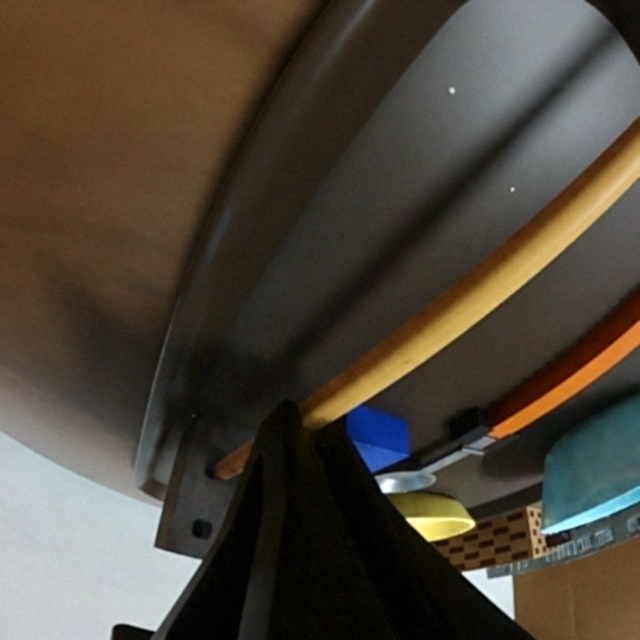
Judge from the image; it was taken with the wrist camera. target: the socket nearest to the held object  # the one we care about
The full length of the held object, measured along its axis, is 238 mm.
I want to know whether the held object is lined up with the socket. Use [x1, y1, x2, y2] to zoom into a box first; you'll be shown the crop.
[190, 420, 290, 520]
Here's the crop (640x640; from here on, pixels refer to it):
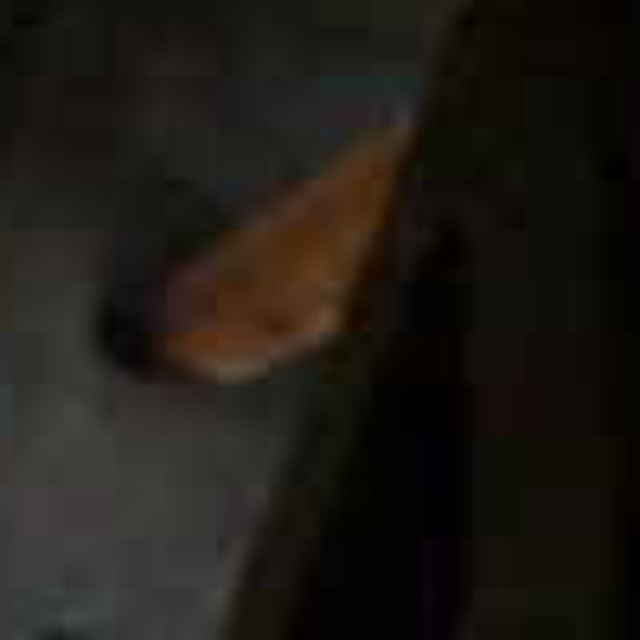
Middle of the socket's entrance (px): (154, 321)
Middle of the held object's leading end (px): (207, 327)
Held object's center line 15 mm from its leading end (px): (291, 277)
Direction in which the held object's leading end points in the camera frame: [-0.56, 0.57, 0.60]
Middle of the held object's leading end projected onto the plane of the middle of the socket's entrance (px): (204, 328)
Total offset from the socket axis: 3.4 mm
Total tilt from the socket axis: 1°
